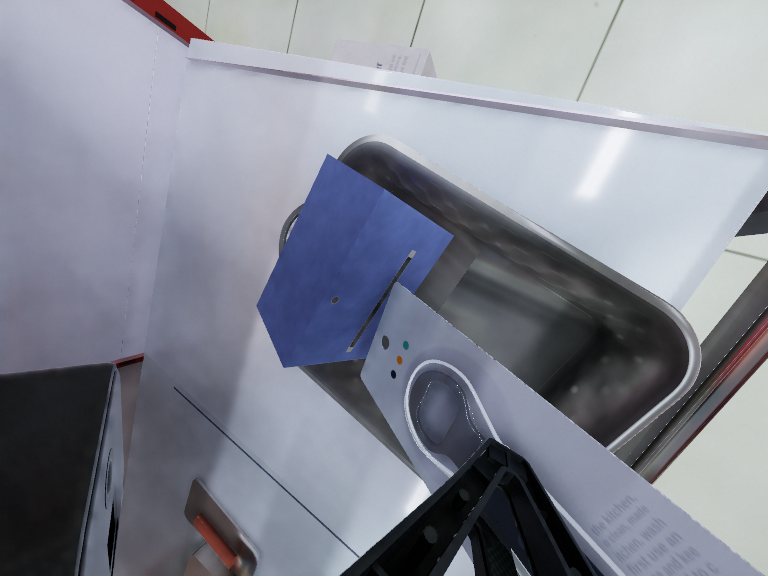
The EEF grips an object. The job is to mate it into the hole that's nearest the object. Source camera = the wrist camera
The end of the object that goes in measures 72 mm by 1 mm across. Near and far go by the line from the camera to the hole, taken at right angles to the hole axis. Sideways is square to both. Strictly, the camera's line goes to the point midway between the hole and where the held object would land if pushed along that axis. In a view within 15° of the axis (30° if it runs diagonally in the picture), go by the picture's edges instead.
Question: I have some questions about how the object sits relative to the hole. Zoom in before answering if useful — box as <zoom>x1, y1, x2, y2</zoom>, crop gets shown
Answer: <zoom>230, 230, 510, 510</zoom>
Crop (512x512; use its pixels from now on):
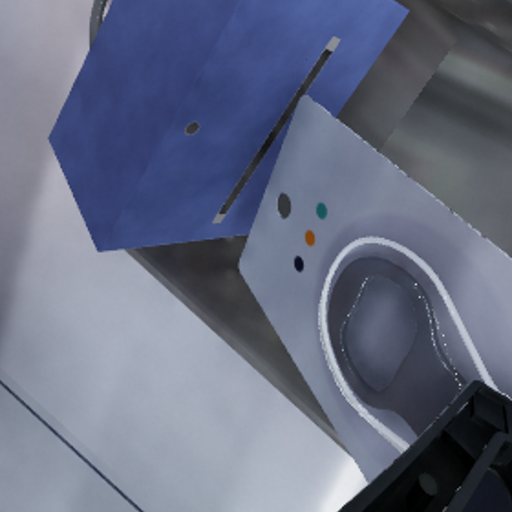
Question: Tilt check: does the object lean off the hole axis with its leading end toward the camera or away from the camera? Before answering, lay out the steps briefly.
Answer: If it were straight, the object would be seen about 61° from end-on
It's seen about 48° from end-on
Its back end leans 61 - 48 = 13° toward the camera, so its leading end points away from the camera
Answer: Away
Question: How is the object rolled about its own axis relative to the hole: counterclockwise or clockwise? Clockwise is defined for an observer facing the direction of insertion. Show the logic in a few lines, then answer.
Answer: Across its leading end, its midline runs from [238, 266] to [302, 93]
Matched to the hole, that would run from [223, 267] to [316, 96]
So it's rolled about 10° counterclockwise
Answer: Counterclockwise
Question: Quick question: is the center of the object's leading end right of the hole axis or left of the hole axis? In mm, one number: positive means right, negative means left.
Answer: -11.9
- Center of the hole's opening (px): [271, 137]
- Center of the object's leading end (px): [267, 186]
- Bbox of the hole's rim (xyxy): [217, 48, 332, 214]
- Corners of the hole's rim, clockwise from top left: [325, 48], [332, 51], [225, 213], [217, 214]
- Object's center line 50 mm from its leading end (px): [358, 296]
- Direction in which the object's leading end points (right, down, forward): [-0.50, -0.45, 0.74]
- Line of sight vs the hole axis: 57°
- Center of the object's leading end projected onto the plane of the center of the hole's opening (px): [247, 160]
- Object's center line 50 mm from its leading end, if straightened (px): [366, 308]
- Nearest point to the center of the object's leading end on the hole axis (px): [292, 161]
